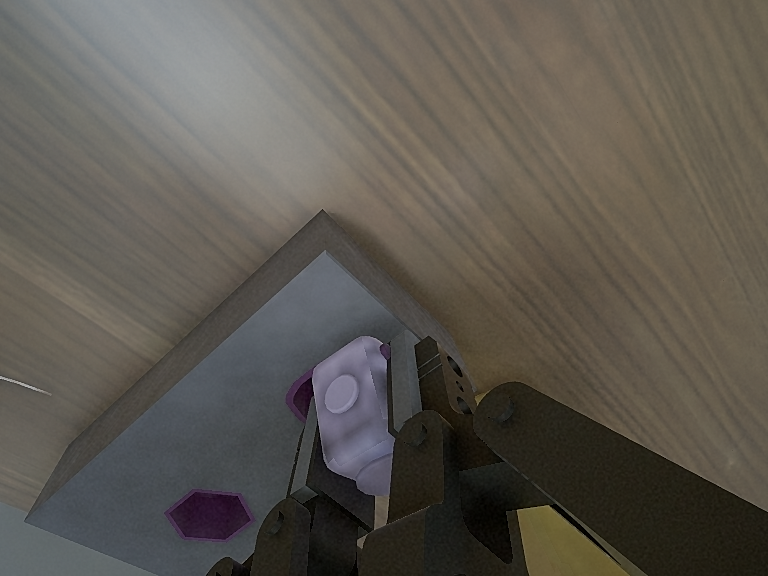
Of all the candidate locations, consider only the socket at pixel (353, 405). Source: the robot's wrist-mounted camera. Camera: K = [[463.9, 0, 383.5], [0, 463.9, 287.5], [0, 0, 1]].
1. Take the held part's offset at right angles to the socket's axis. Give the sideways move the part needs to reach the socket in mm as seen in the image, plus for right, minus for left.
-7.0 mm

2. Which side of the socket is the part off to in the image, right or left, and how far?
Right, 7.0 mm

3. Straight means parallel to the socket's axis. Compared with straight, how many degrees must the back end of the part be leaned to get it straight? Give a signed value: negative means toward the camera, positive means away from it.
-13°

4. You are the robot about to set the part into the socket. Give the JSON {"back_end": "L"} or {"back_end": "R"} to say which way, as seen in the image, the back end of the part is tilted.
{"back_end": "R"}

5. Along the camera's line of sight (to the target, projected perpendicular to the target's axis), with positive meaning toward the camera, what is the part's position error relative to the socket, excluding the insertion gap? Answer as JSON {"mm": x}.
{"mm": 26.0}

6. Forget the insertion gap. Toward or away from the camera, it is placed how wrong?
Too much toward the camera

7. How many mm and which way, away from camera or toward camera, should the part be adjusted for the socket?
26.0 mm away from the camera.
